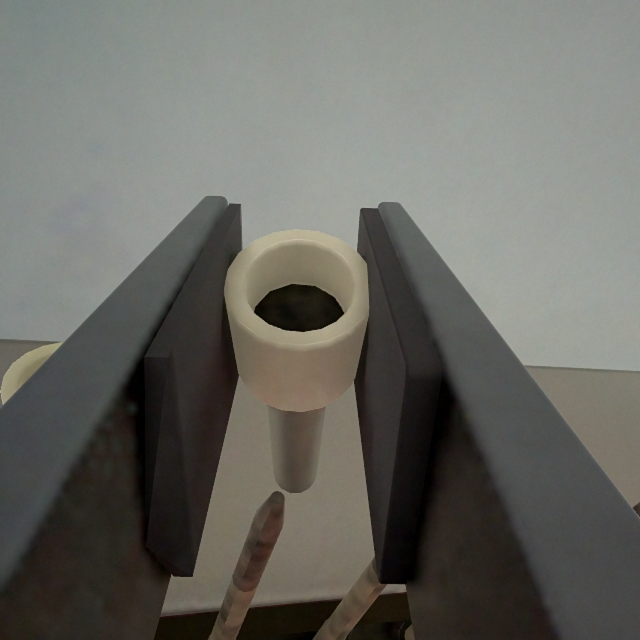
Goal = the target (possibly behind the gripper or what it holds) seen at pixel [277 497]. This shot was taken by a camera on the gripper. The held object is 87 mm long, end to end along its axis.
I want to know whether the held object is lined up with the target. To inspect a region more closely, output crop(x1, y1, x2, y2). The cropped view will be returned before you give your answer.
crop(240, 370, 380, 510)
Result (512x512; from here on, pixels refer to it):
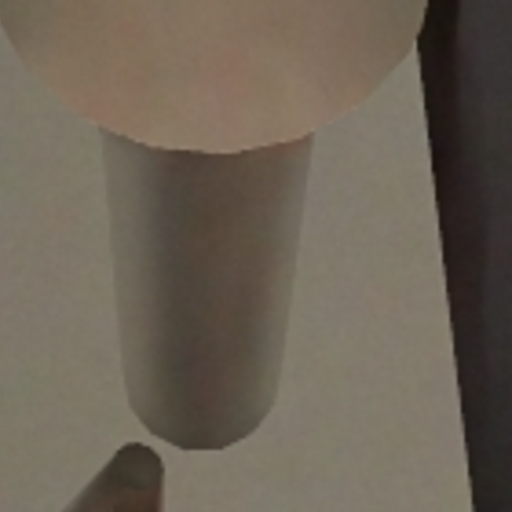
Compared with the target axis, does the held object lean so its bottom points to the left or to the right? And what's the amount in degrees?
right, 6°
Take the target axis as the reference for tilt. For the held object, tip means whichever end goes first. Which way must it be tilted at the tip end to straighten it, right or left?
left
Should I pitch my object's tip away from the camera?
No.
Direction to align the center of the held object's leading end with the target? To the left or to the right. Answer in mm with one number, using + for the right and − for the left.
-2
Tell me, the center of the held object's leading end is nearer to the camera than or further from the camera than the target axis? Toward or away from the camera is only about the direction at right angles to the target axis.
further
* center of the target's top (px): (136, 466)
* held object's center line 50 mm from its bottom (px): (209, 88)
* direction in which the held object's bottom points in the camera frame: [-0.05, 0.55, 0.83]
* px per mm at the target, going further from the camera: 11.9
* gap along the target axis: 5 mm
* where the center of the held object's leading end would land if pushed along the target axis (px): (188, 405)
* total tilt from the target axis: 20°
